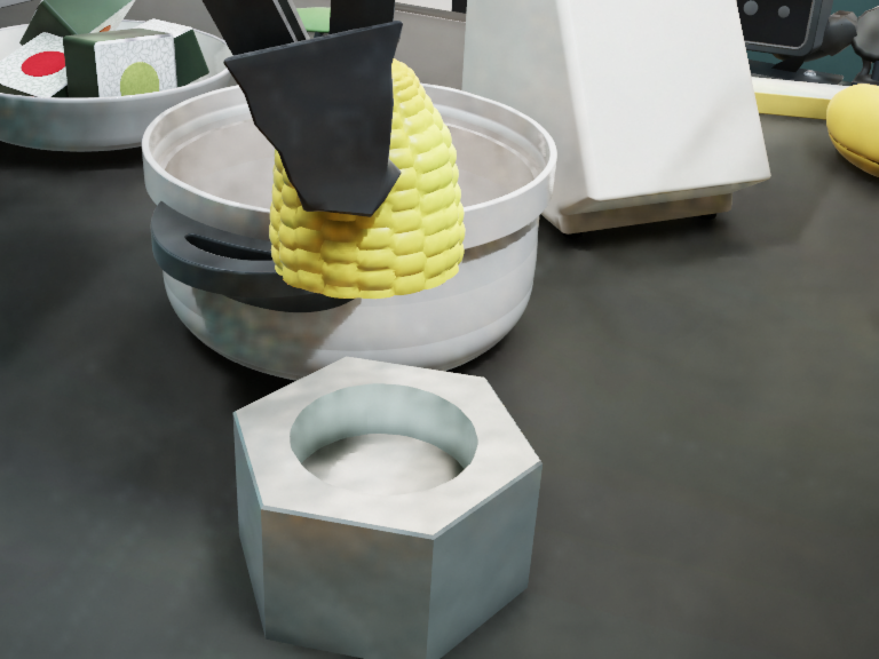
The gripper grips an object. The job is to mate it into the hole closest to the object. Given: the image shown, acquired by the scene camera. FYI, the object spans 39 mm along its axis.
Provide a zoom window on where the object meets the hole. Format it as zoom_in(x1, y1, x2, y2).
zoom_in(180, 160, 620, 600)
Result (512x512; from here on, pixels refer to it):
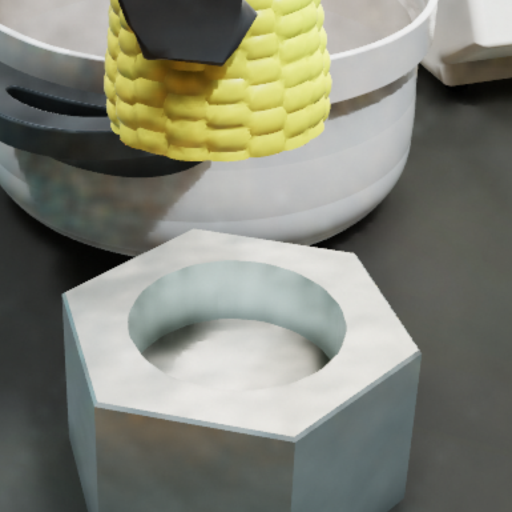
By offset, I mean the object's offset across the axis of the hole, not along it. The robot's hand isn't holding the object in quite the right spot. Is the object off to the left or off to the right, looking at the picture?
It's off to the left.
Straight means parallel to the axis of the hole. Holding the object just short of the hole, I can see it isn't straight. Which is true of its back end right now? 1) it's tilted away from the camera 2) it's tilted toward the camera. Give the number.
1
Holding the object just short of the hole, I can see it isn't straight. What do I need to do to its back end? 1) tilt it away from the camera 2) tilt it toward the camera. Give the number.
2
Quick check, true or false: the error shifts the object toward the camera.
False
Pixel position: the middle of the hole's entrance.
[237, 320]
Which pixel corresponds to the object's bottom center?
[220, 119]
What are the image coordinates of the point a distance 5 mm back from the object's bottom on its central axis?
[219, 90]
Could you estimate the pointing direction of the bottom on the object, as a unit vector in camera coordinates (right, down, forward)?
[0.00, 0.91, 0.42]
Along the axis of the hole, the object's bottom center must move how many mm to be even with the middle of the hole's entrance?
36.0 mm
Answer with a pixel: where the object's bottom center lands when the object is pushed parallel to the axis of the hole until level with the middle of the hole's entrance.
[216, 300]
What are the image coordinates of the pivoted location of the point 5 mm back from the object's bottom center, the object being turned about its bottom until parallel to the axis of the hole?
[221, 91]
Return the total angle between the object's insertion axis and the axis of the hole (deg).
5°
